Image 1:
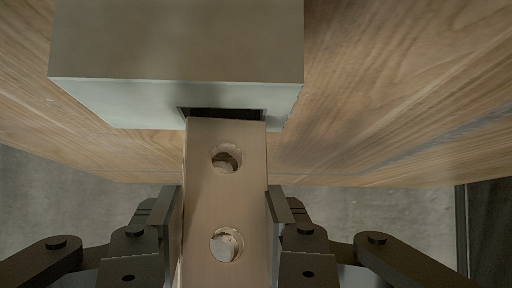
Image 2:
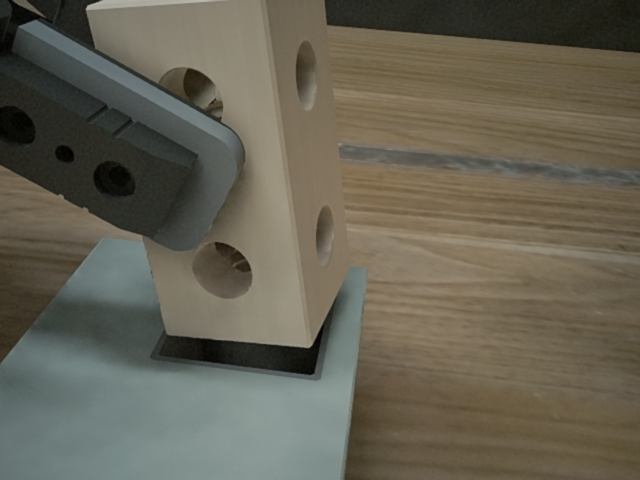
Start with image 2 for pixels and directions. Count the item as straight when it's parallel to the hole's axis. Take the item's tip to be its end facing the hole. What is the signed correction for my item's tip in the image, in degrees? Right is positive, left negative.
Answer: -9°
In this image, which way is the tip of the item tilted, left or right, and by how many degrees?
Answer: Right, 9 degrees
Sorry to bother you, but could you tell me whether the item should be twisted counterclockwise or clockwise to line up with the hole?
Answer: Counterclockwise
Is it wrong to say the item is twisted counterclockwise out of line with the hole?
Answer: Yes
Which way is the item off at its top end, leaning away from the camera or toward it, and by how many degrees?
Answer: Away from the camera, 4°
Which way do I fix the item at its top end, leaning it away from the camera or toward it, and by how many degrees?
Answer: Toward the camera, 4°
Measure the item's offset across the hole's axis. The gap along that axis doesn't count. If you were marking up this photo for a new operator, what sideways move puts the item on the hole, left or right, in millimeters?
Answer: Left, 2.4 mm
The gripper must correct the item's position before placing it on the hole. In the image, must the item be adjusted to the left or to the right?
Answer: To the left
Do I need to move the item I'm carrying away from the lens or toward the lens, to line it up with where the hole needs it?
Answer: I need to move it away from the lens.
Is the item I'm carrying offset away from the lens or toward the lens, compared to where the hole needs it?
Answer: It's offset toward the lens.
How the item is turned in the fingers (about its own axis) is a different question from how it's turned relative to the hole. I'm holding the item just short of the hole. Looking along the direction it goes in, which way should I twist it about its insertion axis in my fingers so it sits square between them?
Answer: Counterclockwise
